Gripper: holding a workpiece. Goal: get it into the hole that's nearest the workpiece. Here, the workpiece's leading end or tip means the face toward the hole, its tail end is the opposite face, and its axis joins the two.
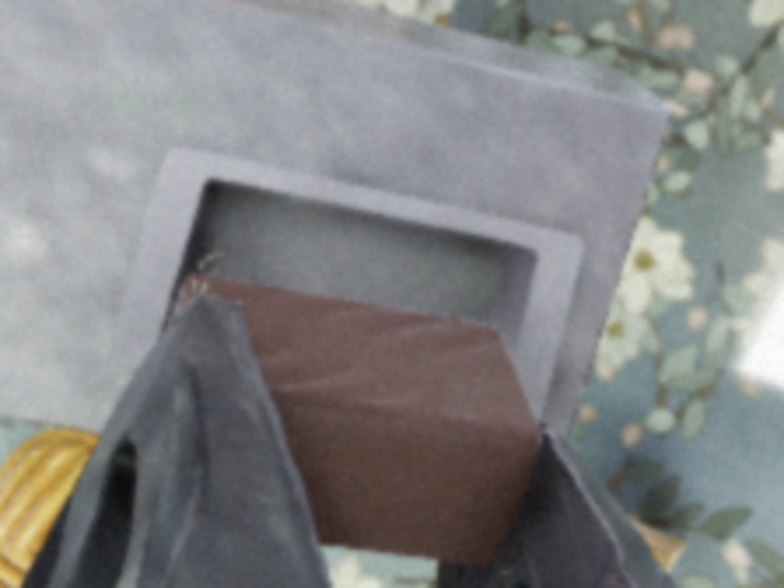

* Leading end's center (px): [324, 354]
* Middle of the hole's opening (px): [354, 300]
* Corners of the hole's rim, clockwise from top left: [197, 173], [550, 251], [499, 416], [156, 350]
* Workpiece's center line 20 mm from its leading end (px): [356, 474]
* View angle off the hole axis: 20°
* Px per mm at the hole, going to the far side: 8.9
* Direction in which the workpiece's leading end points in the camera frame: [-0.17, -0.57, 0.80]
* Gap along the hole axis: 10.9 mm
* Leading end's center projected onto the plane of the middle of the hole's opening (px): [312, 317]

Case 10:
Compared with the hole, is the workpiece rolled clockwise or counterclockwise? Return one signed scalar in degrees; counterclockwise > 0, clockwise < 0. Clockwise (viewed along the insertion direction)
0

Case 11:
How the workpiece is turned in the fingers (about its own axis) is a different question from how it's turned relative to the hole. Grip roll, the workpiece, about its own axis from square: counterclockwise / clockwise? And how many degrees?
Counterclockwise, 14°

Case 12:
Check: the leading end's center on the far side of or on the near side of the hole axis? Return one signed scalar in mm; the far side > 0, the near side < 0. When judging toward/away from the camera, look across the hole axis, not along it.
+0.1

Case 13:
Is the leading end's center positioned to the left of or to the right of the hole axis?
Left

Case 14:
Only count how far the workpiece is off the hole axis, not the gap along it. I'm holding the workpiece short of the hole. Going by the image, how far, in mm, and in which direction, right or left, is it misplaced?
4.8 mm, left

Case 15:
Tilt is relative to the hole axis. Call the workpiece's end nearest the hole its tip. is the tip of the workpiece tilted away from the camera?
no

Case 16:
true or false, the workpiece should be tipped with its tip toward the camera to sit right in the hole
false
